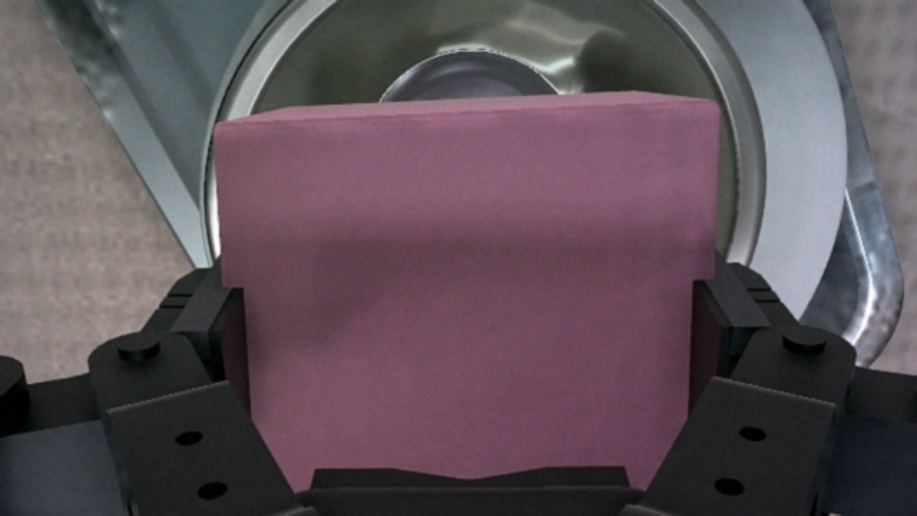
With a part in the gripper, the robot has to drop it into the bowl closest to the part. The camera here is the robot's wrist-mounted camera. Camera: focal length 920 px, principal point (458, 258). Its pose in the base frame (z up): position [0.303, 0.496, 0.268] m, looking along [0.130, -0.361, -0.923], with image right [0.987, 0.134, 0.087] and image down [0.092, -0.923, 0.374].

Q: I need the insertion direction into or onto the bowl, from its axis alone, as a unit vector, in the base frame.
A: [0.00, 0.00, -1.00]
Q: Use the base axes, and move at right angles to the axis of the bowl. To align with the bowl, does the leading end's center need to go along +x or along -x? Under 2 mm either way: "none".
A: +x
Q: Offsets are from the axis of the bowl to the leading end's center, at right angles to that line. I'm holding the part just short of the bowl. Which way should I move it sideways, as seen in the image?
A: Right.
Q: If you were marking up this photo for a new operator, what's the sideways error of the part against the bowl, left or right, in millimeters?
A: Left, 10 mm
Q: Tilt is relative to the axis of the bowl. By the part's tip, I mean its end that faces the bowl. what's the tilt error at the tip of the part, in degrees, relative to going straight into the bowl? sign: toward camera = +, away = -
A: -11°
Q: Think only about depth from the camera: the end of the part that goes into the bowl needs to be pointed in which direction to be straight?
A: Toward the camera
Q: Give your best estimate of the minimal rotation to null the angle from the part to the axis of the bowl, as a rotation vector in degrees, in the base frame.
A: [10, 6, 0]
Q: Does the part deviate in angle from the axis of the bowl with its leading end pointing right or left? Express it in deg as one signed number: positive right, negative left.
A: +2
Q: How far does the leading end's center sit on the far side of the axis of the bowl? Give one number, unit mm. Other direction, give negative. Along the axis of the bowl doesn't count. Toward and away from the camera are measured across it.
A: -3
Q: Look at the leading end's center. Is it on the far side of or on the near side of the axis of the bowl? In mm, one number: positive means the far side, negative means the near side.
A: -3
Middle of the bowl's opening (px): (492, 215)
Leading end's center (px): (464, 272)
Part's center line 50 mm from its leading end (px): (467, 343)
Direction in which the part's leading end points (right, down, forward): [0.00, -0.20, 0.98]
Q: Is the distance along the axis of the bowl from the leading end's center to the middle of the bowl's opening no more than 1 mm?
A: No
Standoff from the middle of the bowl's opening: 35 mm
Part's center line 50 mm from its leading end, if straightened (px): (493, 397)
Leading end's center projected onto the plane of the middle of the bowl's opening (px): (450, 215)
